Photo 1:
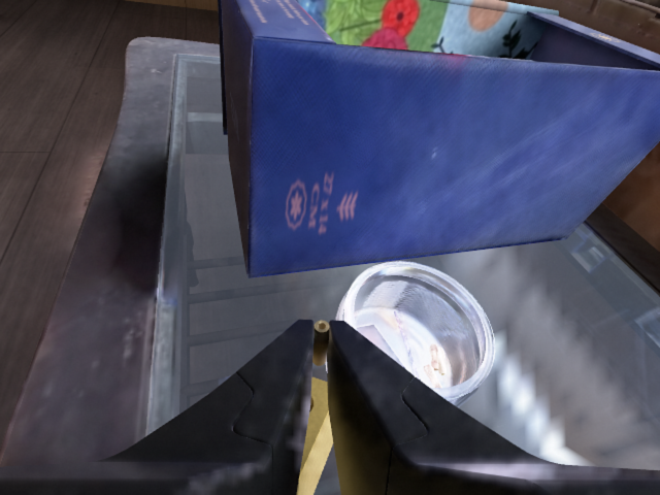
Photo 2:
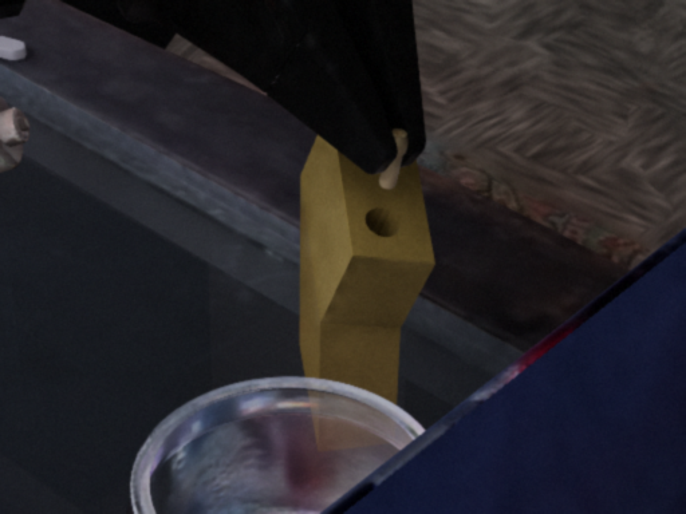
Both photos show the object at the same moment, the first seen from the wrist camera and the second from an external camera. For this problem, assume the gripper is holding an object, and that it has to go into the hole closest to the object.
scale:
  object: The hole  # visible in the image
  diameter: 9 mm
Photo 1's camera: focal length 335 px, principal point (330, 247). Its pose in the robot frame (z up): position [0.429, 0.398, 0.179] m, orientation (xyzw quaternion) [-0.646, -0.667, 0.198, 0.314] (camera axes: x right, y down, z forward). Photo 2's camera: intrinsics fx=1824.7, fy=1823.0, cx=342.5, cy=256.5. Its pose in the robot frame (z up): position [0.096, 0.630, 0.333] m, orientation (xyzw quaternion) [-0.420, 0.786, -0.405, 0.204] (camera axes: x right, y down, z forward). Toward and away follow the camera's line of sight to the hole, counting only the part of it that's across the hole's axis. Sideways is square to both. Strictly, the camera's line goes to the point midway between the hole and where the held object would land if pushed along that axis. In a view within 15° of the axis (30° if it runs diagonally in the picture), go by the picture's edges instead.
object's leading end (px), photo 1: (319, 360)
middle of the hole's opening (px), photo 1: (298, 403)
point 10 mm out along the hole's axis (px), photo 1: (300, 379)
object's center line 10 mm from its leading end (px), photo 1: (320, 339)
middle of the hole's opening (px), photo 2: (382, 222)
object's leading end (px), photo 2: (387, 184)
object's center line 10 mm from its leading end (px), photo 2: (394, 151)
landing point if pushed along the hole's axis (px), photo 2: (366, 228)
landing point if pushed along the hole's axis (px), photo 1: (315, 402)
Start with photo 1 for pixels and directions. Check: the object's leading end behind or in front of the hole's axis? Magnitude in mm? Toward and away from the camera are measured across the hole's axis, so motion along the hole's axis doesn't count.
behind, 0.4 mm
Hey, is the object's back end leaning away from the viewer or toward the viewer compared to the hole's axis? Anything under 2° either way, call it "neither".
toward
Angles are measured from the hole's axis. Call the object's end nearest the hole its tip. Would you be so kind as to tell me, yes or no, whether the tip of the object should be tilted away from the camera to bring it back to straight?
No
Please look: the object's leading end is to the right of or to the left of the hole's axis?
right
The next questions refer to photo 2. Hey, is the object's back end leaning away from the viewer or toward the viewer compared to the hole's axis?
away
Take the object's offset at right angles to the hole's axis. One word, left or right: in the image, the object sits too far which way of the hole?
left
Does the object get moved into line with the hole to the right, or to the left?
right
